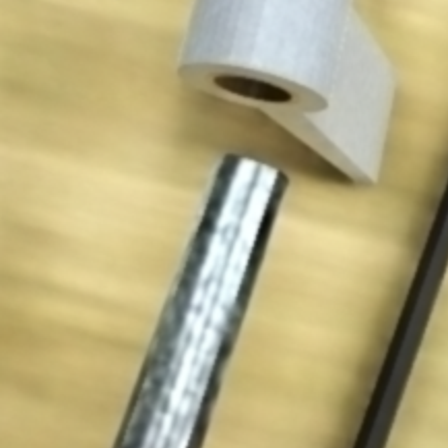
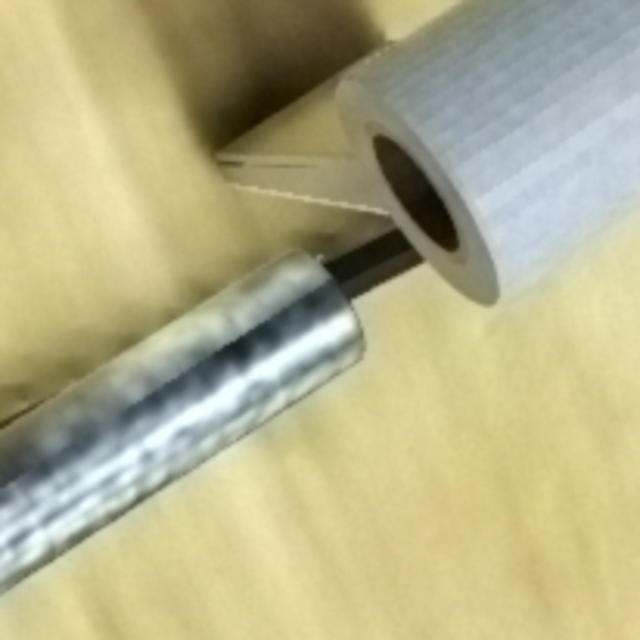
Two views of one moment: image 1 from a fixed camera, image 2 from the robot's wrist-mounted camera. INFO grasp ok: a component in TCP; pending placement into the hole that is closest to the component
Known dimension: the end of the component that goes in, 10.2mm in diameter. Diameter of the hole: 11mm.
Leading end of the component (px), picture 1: (253, 168)
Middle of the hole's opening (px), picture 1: (252, 89)
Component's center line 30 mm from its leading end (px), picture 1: (175, 398)
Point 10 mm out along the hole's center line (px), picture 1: (235, 160)
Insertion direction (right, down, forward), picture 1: [0.21, -0.94, 0.28]
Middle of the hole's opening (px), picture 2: (415, 193)
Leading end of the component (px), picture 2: (326, 303)
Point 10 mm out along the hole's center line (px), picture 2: (311, 262)
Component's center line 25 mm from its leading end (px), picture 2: (60, 472)
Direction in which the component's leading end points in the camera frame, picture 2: [0.83, -0.47, 0.29]
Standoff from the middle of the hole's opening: 10.9 mm
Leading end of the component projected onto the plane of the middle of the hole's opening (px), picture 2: (439, 227)
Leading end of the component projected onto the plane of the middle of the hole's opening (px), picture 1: (271, 89)
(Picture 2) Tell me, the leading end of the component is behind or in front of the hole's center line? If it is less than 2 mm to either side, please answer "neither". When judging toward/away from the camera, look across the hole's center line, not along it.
neither
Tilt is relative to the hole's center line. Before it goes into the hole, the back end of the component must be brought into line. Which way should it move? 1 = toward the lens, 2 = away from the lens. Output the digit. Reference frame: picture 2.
2
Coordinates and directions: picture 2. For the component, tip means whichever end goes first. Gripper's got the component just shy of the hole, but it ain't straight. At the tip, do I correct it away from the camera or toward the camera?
Toward
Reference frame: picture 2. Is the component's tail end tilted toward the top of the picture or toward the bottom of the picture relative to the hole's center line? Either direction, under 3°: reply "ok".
ok
